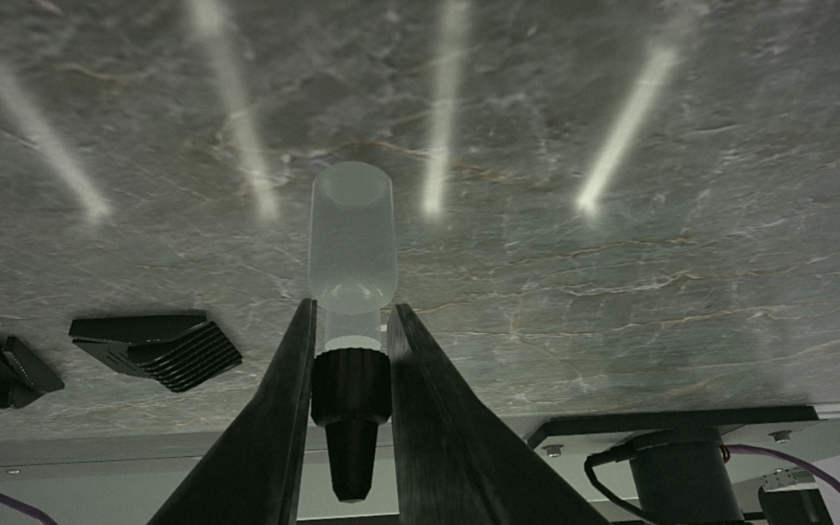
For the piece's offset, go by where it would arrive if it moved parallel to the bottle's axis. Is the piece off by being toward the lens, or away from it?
Toward the lens, 3.2 mm.
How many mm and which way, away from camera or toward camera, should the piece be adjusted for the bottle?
3.2 mm away from the camera.
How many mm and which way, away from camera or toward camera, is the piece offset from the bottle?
3.2 mm toward the camera.
